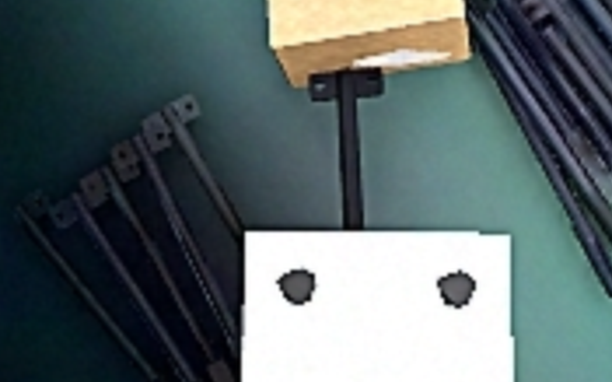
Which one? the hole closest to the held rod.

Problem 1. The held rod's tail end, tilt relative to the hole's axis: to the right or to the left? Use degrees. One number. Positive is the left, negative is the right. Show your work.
Leading end at (345, 70)
30 mm back along its center line: (351, 183)
If it were straight, that would be at (355, 184)
The difference has a component of 4.1 px to the left
At about 4.37 px/mm, that's 4.1 / 4.37 = 0.9 mm
Its tail end leans asin(0.9 / 30) = 2° that way, so its leading end points to the right
=> 2
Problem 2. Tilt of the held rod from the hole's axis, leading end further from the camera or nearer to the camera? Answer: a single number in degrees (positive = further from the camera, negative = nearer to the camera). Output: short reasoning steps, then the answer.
If it were straight, the held rod would be seen about 60° from end-on
It's seen about 59° from end-on
Its tail end leans 60 - 59 = 1° nearer to the camera, so its leading end points further from the camera
=> 1
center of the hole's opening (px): (401, 57)
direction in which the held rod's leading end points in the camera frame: [-0.02, -0.88, 0.48]
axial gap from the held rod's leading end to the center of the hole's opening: 1.2 mm
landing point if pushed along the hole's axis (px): (344, 66)
